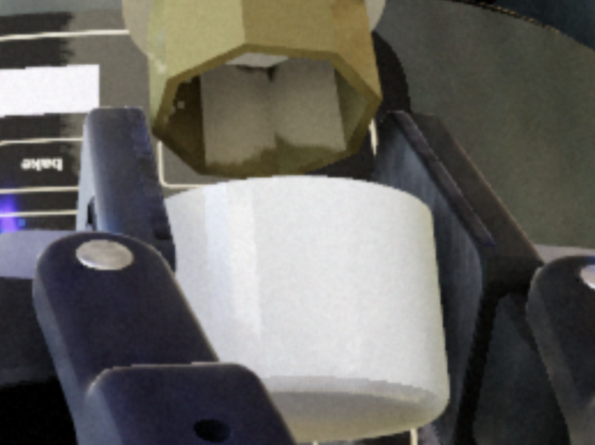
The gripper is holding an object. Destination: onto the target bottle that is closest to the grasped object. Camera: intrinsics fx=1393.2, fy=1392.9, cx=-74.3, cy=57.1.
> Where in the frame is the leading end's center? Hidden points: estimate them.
(279,228)

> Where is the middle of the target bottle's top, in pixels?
(264,116)

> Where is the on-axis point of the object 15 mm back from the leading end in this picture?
(289,368)

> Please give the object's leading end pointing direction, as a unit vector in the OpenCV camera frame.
[0.04, -0.90, 0.43]

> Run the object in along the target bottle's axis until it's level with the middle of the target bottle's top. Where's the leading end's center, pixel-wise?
(269,131)

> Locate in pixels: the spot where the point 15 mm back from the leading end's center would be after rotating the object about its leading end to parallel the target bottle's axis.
(292,353)

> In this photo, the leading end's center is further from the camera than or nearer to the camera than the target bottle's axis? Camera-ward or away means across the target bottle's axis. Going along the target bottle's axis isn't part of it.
further

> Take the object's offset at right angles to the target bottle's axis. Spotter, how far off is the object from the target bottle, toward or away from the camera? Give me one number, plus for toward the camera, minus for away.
-3 mm

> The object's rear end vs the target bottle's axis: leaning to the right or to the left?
left

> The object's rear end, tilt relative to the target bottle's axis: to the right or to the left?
left

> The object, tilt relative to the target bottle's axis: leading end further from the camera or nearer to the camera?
nearer

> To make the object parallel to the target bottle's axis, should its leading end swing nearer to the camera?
no
